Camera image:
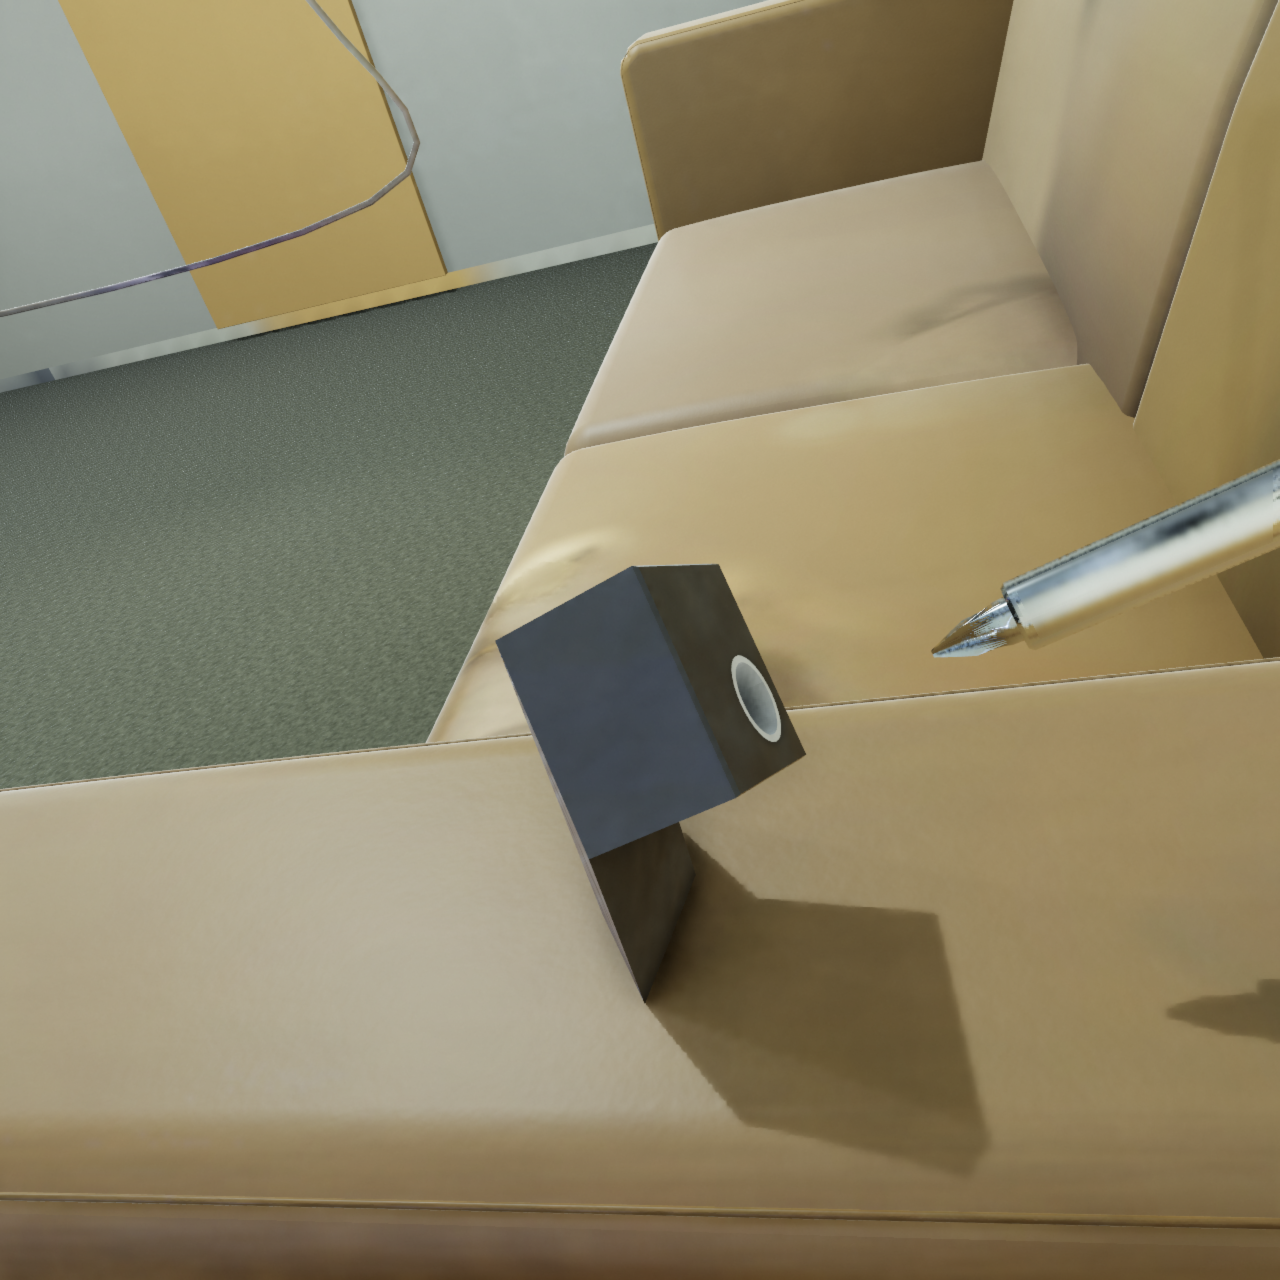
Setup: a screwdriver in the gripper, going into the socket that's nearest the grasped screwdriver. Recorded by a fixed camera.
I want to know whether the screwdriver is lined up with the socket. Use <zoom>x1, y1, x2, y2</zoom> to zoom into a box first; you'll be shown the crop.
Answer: <zoom>630, 310, 1280, 960</zoom>
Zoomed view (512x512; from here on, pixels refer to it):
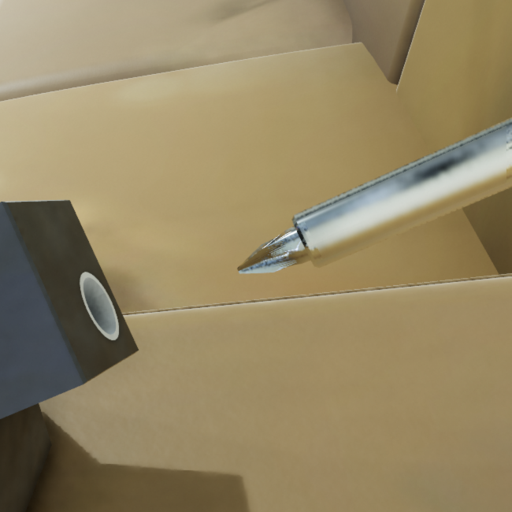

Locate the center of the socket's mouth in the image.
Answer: [99, 305]

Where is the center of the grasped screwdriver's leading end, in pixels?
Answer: [238, 270]

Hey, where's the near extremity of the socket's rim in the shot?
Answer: [89, 309]

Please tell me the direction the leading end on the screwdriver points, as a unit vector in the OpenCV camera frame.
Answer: [-0.85, 0.41, 0.33]

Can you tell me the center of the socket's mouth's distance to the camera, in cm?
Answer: 15.1 cm

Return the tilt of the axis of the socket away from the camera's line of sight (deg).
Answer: 69.8

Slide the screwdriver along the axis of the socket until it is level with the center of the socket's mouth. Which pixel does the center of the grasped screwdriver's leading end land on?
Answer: [110, 327]

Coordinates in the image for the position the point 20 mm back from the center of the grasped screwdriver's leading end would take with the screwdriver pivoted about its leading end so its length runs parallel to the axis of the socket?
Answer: [357, 217]

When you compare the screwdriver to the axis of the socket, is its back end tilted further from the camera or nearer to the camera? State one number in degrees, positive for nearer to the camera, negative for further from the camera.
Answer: -5.2

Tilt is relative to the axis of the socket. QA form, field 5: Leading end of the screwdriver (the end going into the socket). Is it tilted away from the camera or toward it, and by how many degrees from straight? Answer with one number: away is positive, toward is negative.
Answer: -5.2°

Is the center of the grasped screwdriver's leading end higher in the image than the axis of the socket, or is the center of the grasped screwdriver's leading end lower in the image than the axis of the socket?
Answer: Lower

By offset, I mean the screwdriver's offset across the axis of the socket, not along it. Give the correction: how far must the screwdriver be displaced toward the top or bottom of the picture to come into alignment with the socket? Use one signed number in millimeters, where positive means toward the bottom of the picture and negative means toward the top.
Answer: -4.2 mm

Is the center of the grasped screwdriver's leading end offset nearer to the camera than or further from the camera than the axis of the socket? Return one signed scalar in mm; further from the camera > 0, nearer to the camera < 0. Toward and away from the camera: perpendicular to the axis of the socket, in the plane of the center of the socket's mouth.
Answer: 0.4
